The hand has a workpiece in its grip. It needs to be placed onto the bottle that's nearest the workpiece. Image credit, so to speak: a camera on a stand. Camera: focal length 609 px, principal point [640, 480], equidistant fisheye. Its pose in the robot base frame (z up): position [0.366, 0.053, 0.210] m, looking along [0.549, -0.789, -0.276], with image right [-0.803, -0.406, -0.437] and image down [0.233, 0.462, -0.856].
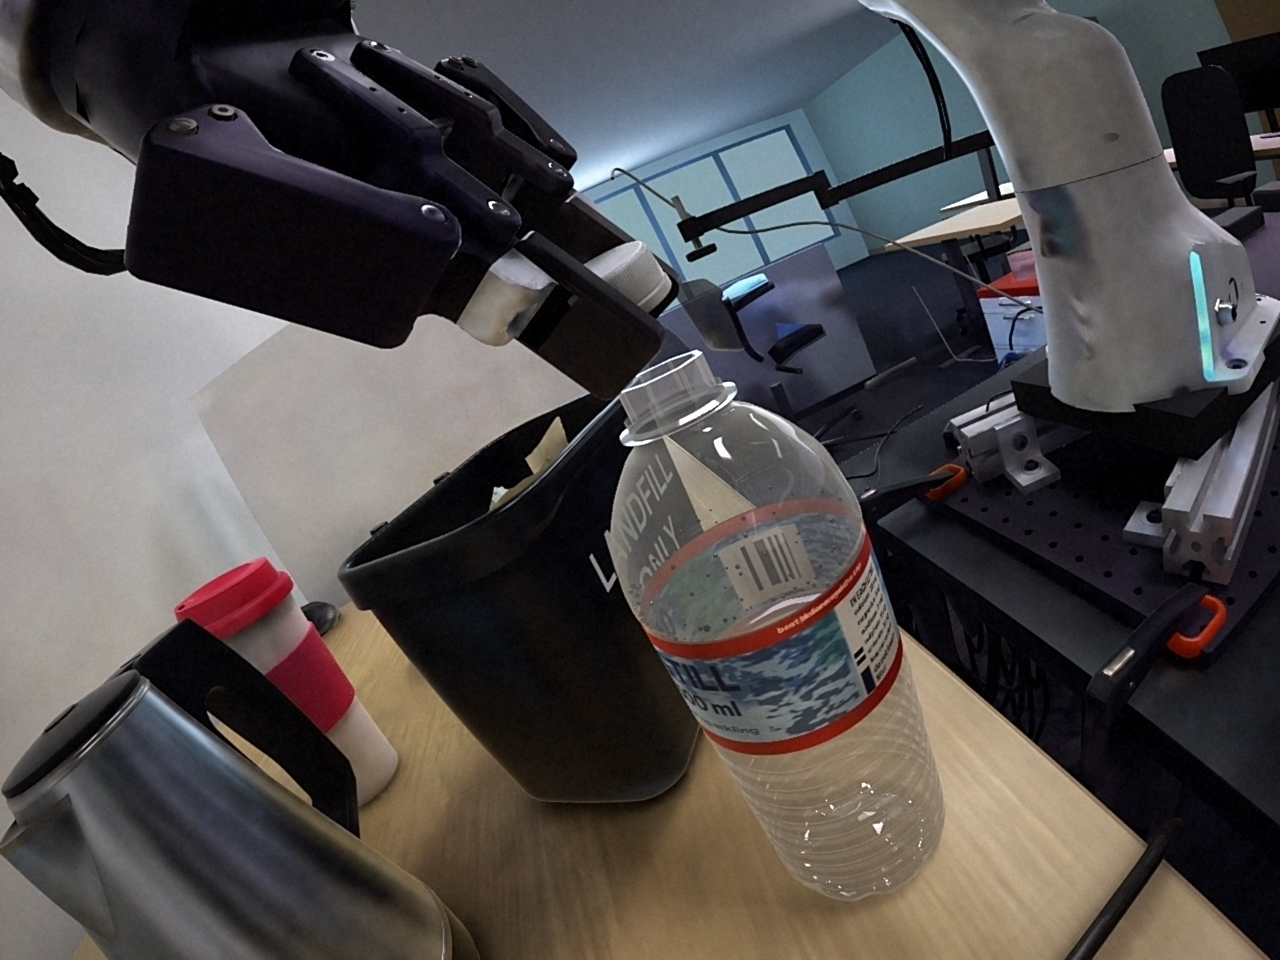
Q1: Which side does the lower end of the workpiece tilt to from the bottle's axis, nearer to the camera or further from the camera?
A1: Further
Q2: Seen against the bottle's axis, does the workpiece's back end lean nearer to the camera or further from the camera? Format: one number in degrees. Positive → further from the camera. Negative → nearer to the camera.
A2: -15
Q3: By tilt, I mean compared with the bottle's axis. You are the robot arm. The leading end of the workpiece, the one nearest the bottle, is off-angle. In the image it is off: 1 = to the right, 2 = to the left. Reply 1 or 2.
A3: 1
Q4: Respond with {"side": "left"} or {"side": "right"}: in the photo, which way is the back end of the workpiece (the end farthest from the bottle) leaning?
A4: {"side": "left"}
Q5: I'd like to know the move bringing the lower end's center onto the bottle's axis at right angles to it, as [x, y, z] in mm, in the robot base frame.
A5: [-4.1, 3.2, 0.0]
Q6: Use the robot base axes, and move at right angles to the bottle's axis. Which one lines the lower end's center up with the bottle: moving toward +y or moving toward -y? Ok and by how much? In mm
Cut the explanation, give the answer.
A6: +y, 3.2 mm
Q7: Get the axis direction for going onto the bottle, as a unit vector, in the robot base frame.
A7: [0.00, 0.00, -1.00]
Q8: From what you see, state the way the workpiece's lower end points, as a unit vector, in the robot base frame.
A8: [0.05, -0.26, -0.96]
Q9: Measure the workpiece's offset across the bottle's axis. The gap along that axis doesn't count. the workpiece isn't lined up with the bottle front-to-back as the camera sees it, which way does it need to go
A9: forward, toward the camera
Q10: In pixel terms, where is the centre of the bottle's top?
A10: [657, 371]
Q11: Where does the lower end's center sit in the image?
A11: [619, 311]
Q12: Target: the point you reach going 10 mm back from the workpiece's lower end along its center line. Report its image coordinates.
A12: [598, 277]
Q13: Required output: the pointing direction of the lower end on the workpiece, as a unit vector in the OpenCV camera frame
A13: [0.49, 0.72, 0.50]
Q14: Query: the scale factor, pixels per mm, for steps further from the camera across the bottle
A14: 0.6
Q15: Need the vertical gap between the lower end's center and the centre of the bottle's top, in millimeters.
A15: 16.6 mm
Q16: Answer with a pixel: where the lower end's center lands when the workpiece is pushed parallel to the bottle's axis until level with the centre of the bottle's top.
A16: [649, 372]
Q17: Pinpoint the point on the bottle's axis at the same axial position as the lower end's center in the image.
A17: [627, 308]
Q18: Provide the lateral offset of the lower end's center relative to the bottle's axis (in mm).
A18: 5.2 mm
